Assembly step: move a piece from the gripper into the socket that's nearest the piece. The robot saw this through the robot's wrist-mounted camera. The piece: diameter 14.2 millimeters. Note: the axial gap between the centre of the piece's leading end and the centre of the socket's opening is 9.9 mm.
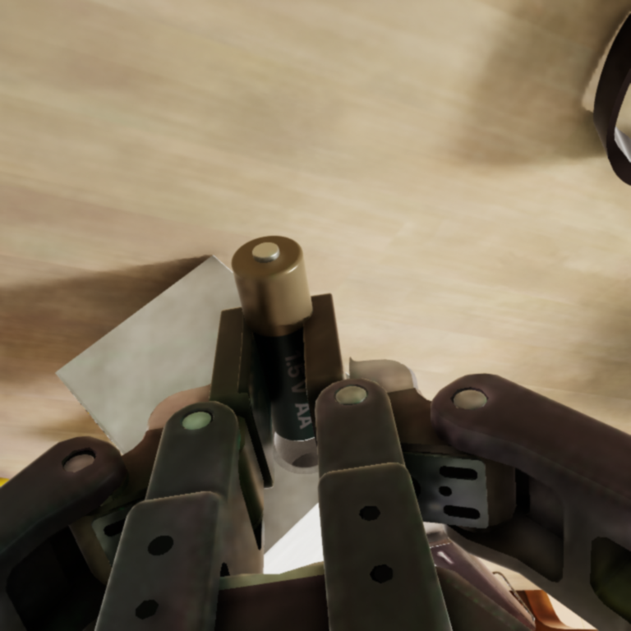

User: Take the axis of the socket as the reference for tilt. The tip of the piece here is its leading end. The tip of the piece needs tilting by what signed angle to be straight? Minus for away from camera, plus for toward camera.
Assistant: -16.7°
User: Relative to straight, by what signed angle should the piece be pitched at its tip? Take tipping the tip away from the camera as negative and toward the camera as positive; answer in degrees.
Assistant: -16.7°
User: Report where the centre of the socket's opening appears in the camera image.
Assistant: (305, 437)
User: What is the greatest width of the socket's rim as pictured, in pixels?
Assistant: 63 px
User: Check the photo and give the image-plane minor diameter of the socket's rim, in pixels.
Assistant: 58 px
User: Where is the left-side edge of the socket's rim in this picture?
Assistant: (274, 444)
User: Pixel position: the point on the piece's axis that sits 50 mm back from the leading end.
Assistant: (265, 250)
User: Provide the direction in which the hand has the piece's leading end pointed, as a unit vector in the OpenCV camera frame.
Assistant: [0.12, 0.75, 0.65]
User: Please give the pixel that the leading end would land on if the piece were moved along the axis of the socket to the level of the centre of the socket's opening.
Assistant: (304, 436)
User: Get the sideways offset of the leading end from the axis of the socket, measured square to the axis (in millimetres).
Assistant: 0.3 mm
